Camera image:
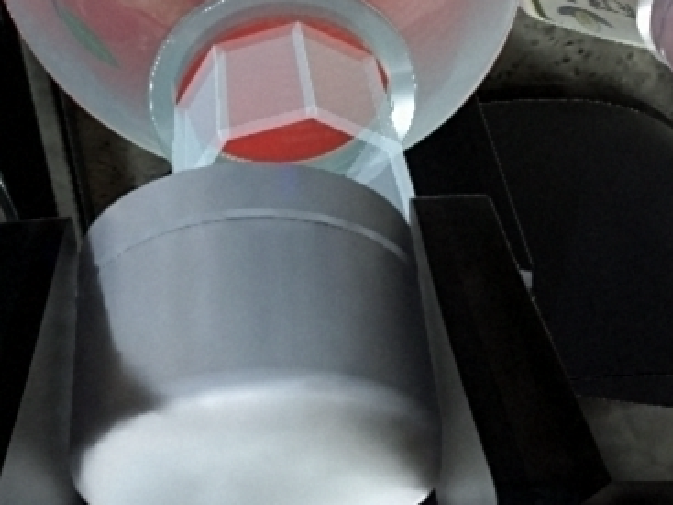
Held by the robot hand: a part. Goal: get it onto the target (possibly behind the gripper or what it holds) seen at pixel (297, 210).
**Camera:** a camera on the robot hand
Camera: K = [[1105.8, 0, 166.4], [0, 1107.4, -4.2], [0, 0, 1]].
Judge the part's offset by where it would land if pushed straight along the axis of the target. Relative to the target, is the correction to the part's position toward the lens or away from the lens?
Away from the lens
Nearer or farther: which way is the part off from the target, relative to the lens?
Nearer
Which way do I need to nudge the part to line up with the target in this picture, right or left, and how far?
Right, 5.5 mm
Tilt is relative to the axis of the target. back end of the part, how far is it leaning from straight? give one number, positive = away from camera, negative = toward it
+15°
